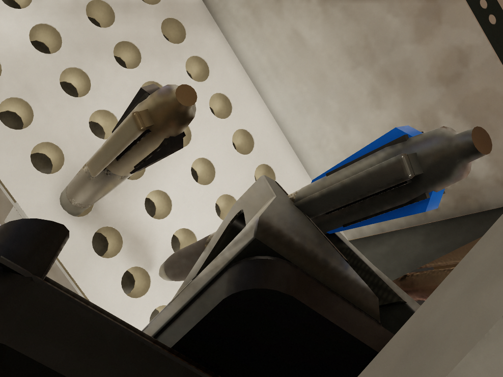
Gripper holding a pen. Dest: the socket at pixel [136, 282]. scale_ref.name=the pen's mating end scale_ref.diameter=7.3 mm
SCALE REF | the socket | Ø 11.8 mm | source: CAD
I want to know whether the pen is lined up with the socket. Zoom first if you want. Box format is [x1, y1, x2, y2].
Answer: [110, 240, 220, 350]
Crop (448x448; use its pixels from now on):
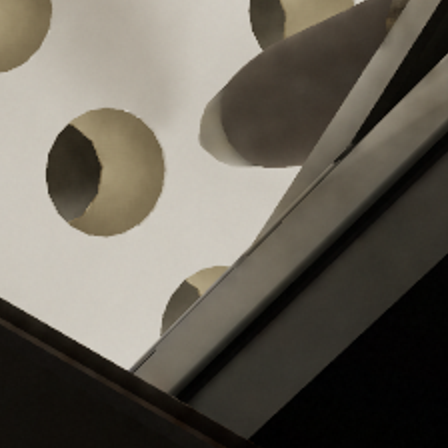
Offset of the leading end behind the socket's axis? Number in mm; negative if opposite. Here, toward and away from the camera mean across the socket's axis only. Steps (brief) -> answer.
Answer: Leading end at (210, 138), socket at (107, 172)
Gap along the axis ≈ 8.8 mm
Pushed straight in, it lands at (173, 141)
Its miss has a component of 66.6 px away from the viewer
Scale that way ≈ 10.03 px/mm
Offset = 66.6 / 10.03 = 6.6 mm
=> 6.6
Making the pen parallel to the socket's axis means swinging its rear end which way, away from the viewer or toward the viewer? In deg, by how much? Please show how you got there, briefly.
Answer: If it were straight, the pen would be seen about 24° from end-on
It's seen about 22° from end-on
Its rear end leans 24 - 22 = 2° toward the viewer, so its leading end points away from the viewer
=> Away, 2°
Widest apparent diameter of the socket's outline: 130 px
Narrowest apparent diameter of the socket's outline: 120 px
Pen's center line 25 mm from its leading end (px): (318, 93)
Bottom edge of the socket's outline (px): (108, 237)
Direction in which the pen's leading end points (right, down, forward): [-0.49, 0.28, 0.83]
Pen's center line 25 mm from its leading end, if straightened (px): (334, 130)
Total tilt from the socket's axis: 8°
